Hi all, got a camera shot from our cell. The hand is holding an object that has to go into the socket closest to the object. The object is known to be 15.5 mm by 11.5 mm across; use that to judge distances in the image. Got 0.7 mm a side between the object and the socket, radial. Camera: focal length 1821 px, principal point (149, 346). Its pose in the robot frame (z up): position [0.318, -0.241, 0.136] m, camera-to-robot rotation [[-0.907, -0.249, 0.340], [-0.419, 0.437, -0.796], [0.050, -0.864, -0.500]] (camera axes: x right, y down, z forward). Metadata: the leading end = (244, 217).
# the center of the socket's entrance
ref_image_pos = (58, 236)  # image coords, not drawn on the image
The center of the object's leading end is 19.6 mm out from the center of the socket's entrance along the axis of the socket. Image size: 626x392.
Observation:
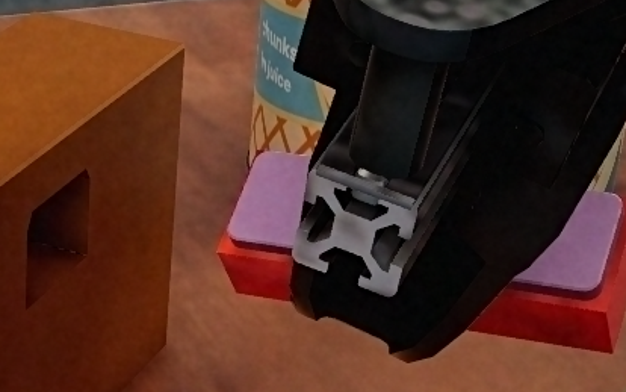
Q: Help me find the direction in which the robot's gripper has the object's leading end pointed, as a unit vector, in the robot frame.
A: [0.99, -0.03, -0.12]
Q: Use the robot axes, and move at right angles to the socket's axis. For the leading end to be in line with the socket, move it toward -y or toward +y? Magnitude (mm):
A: +y, 12.7 mm
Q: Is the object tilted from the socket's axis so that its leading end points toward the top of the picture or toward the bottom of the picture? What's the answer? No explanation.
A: down
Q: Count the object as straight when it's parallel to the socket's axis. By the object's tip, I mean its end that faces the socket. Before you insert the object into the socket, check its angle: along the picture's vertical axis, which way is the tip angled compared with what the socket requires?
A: Down
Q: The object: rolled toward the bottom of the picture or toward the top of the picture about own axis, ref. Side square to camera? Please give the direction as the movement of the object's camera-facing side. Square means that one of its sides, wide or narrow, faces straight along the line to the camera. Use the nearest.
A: up
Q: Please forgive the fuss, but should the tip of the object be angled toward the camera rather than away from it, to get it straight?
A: Yes
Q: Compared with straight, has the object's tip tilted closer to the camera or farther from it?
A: Farther from the camera.
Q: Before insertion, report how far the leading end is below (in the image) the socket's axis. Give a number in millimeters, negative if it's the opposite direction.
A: -7.9
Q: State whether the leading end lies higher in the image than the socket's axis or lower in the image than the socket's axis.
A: higher
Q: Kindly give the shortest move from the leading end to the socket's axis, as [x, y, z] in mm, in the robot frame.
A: [0.0, 12.7, -2.2]
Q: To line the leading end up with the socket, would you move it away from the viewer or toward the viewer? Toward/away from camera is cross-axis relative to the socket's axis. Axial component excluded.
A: toward
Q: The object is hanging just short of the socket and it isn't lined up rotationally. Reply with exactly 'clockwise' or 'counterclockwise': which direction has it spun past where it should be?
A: counterclockwise
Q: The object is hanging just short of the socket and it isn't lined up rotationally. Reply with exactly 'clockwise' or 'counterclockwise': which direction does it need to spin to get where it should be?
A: clockwise
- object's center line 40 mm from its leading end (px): (559, 262)
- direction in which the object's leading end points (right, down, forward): [-0.89, -0.16, 0.42]
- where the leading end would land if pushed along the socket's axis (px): (104, 183)
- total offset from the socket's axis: 12.9 mm
